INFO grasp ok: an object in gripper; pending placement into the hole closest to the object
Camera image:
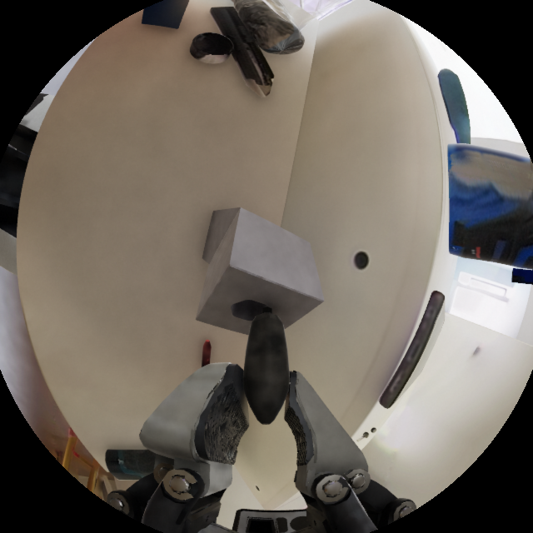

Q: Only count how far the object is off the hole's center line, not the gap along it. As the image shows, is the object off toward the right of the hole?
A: Yes
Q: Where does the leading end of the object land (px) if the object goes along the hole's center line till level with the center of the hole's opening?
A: [267, 308]
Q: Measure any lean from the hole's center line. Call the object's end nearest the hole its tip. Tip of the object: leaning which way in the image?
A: Right
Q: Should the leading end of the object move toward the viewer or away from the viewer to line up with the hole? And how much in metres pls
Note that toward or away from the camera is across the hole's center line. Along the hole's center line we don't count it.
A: away, 0.003 m
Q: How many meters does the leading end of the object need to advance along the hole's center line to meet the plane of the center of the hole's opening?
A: 0.001 m
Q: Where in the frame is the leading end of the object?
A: [267, 310]
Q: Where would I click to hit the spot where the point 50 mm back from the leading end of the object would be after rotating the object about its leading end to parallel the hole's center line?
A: [268, 409]
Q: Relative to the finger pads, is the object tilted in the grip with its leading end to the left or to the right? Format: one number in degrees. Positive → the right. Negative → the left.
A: -1
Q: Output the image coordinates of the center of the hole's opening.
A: [249, 311]
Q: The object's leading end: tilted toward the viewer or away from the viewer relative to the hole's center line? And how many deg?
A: away, 10°
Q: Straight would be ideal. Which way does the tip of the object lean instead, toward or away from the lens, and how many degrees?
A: Away from the lens, 10°
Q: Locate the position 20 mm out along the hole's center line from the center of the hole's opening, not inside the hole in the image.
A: [248, 346]
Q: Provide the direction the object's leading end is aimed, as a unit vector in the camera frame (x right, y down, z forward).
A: [0.01, -0.57, 0.82]
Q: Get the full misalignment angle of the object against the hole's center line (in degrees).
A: 10°
